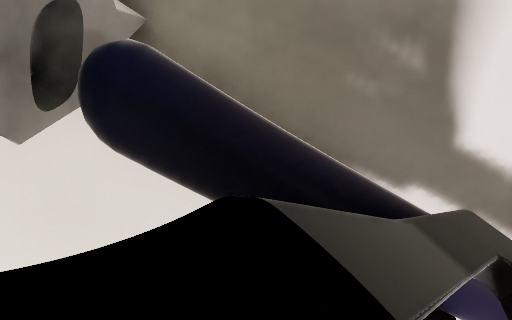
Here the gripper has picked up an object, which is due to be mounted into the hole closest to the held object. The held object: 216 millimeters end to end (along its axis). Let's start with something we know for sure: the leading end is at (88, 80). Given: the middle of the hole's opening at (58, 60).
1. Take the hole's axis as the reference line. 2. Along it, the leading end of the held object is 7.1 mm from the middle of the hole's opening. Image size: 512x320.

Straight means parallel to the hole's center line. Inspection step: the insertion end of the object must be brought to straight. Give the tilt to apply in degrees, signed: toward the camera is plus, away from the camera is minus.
5°

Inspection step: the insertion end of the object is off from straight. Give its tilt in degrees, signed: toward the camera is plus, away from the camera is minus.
-5°

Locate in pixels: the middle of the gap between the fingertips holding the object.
(452, 263)

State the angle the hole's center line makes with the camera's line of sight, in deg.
58

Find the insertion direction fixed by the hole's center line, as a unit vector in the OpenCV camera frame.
[-0.84, -0.53, -0.05]

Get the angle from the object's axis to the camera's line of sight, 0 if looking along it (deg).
58

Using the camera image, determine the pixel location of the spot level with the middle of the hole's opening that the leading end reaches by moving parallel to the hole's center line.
(58, 61)
